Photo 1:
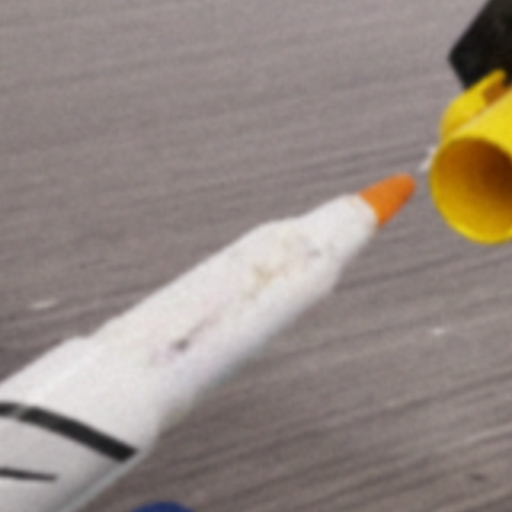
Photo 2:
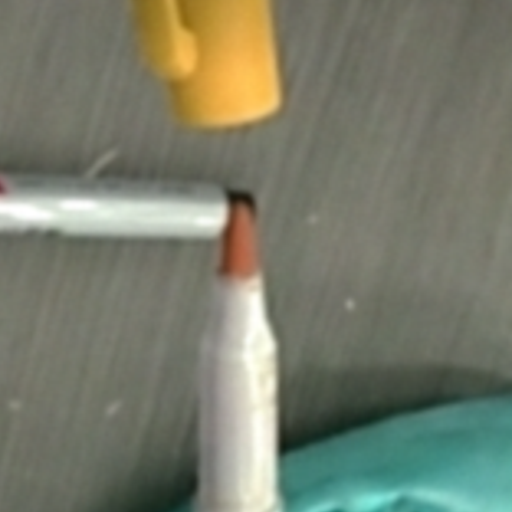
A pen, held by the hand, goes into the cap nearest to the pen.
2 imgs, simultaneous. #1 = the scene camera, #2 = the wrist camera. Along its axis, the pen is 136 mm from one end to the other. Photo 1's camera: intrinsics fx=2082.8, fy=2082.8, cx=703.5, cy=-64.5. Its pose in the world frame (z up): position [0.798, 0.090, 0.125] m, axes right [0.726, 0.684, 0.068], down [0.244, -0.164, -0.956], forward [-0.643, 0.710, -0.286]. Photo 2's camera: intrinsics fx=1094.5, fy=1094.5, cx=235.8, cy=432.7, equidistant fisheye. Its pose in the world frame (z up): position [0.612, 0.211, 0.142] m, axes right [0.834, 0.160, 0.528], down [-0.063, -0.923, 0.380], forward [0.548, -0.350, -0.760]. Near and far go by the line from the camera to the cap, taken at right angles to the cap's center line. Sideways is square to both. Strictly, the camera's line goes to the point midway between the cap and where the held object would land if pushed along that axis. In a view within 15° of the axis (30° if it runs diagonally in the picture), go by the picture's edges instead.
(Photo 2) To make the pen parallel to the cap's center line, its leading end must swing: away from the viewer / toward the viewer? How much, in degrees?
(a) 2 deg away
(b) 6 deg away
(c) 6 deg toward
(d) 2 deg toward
a
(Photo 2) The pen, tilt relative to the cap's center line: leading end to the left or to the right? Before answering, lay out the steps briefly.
Leading end at x=238, y=203
30 mm back along its center line: x=237, y=453
If it were straight, that would be at x=274, y=455
The difference has a component of 36.5 px to the left
At about 8.93 px/mm, that's 36.5 / 8.93 = 4.1 mm
Its rear end leans asin(4.1 / 30) = 8° that way, so its leading end points to the right
Answer: Right
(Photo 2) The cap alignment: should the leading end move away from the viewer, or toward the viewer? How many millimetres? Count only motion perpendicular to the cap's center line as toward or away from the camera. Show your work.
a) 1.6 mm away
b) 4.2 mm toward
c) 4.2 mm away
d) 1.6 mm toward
Photo 2: leading end at x=238, y=203, cap at x=226, y=110
Photo 1: leading end at x=410, y=181, cap at x=480, y=189
Let g be the gap along the axis, d the offset away from photo 2's camera, and s the offset to the right in photo 2
s ≈ -0.2 mm
In photo 2 it looks 9.3 mm out along the axis: 0.96 g - 0.27 d = 9.3
In photo 1 it looks -4.1 mm across the axis (down is positive): 0.97 d + 0.26 s = -4.1
Solving: g = 8.5 mm, d = -4.2 mm
Answer: c
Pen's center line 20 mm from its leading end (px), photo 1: x=256, y=291
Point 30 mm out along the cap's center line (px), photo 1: x=290, y=332
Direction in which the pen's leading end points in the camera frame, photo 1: [0.48, -0.33, 0.81]
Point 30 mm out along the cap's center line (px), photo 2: x=264, y=371
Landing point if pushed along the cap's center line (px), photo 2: x=226, y=122
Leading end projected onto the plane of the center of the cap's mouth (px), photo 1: x=458, y=147
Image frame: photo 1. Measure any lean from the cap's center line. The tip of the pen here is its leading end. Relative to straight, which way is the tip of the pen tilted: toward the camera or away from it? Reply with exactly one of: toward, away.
toward
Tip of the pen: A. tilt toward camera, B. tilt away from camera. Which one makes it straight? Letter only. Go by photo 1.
B
